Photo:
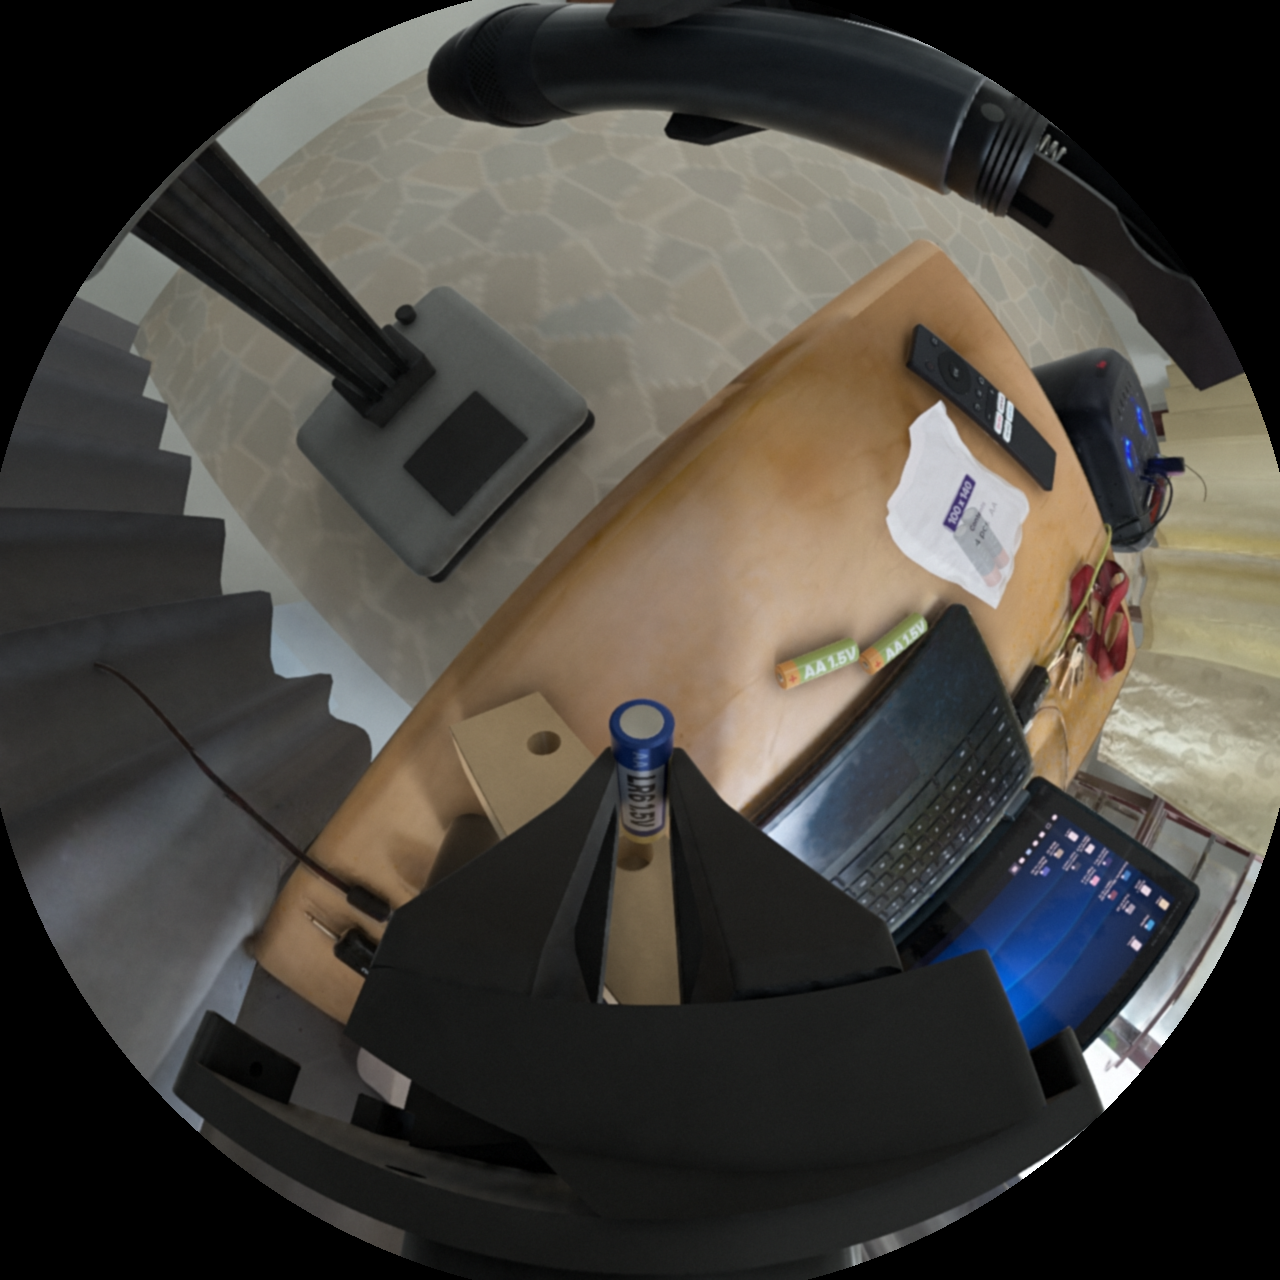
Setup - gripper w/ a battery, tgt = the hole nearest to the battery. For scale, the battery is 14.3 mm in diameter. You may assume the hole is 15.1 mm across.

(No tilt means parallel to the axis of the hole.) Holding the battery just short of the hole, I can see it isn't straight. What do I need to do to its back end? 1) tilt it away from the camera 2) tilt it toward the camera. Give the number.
1
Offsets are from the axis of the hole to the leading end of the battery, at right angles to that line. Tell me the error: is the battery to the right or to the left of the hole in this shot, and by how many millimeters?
To the right, 4.0 millimeters
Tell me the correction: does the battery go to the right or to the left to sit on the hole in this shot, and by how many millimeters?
To the left, 4.0 millimeters
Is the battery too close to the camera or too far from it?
Too close
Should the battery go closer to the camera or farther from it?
Farther
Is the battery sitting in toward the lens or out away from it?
in
